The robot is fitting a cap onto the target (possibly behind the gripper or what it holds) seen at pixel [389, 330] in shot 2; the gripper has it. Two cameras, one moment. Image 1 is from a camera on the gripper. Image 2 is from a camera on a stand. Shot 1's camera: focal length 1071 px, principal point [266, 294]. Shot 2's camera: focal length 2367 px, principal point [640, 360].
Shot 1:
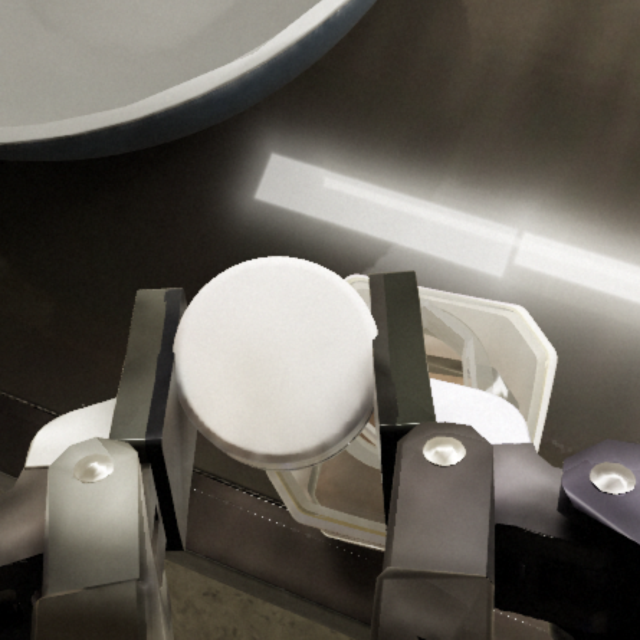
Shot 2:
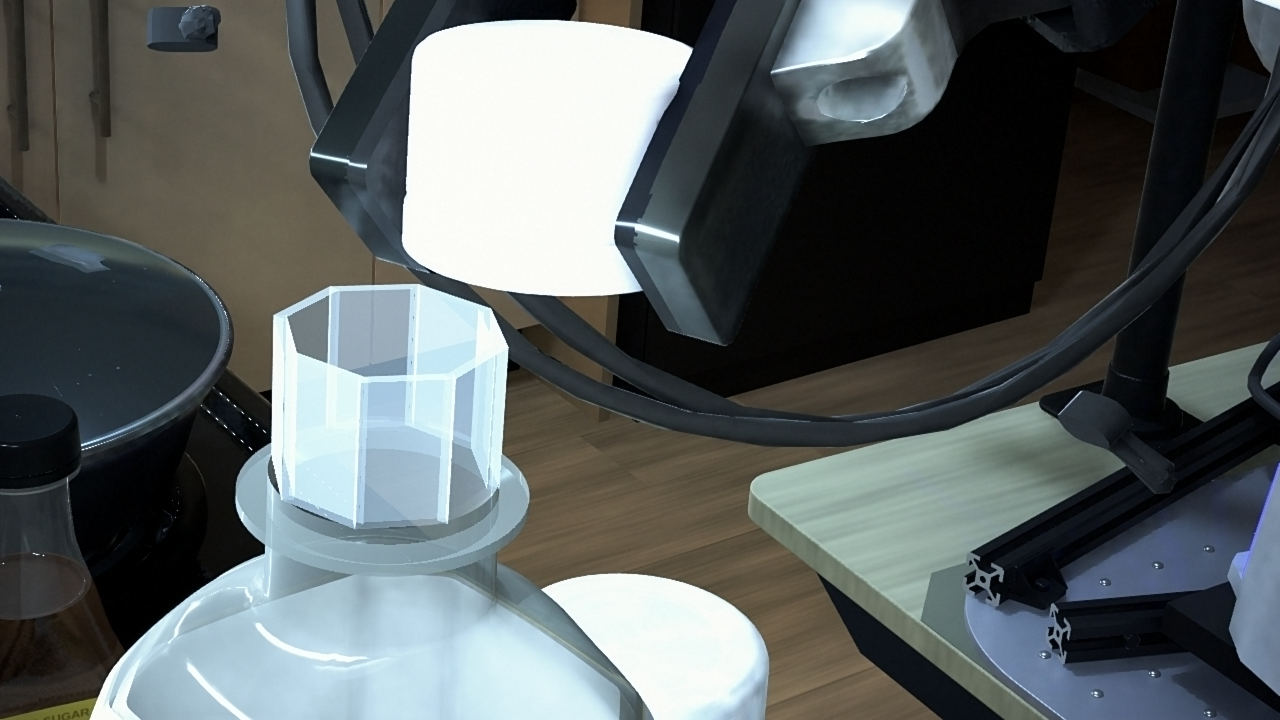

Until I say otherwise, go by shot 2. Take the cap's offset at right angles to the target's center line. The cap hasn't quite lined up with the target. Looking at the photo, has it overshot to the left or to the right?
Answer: It has overshot to the right.
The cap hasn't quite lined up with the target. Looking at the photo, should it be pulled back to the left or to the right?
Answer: It should be pulled back to the left.
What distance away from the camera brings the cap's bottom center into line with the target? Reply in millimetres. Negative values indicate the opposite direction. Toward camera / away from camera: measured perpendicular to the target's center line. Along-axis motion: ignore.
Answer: +8.7
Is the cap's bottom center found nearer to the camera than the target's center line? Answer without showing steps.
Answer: yes
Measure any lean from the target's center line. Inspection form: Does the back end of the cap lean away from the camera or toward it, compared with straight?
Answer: The back end leans 6° away from the camera.
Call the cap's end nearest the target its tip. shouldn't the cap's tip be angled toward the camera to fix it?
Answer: no
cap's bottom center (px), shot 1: [284, 373]
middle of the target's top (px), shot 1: [403, 369]
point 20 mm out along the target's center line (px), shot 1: [401, 347]
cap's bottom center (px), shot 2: [554, 248]
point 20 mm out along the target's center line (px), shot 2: [395, 161]
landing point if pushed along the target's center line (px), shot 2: [545, 373]
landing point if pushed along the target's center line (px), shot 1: [294, 387]
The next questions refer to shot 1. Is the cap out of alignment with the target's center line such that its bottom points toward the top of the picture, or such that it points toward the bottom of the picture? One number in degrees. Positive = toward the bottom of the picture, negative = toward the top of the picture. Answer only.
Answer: -5
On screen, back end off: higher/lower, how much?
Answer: Lower, 5°
